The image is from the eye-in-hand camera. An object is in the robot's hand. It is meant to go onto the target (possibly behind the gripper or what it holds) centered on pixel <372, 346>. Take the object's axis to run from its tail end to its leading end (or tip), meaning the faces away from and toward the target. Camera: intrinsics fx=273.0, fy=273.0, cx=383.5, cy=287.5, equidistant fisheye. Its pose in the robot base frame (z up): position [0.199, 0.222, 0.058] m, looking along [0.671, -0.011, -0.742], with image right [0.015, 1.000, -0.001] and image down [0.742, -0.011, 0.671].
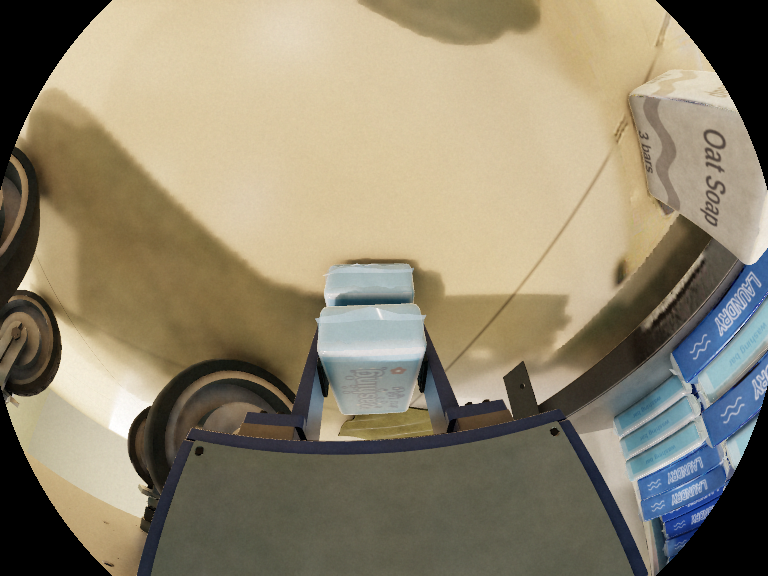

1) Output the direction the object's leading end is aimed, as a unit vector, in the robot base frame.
[-0.08, -0.07, -0.99]
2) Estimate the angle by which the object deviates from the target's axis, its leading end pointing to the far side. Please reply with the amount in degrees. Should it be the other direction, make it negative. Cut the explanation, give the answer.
-4.0
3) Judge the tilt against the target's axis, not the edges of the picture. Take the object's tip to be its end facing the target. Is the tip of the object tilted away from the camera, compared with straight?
No
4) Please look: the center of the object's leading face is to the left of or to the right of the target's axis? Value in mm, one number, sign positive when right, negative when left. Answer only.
-0.3
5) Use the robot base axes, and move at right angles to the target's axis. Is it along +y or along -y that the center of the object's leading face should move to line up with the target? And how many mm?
+y, 0.1 mm
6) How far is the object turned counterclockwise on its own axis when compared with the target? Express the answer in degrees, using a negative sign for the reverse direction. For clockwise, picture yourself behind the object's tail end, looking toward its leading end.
-1.9
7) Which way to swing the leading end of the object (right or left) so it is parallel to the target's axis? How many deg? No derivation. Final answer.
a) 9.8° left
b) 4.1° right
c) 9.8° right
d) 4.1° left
b
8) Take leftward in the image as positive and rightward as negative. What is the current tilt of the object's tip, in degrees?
4.1°
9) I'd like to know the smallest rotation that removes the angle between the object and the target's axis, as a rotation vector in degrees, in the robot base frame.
[4, -4, 0]
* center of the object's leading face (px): (371, 350)
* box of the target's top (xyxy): [324, 294, 412, 379]
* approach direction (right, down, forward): [0.00, -0.67, 0.74]
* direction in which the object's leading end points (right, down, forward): [-0.07, -0.72, 0.69]
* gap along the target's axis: 5.8 mm
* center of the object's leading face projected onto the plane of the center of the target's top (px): (371, 343)
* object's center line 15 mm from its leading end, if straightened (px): (370, 370)
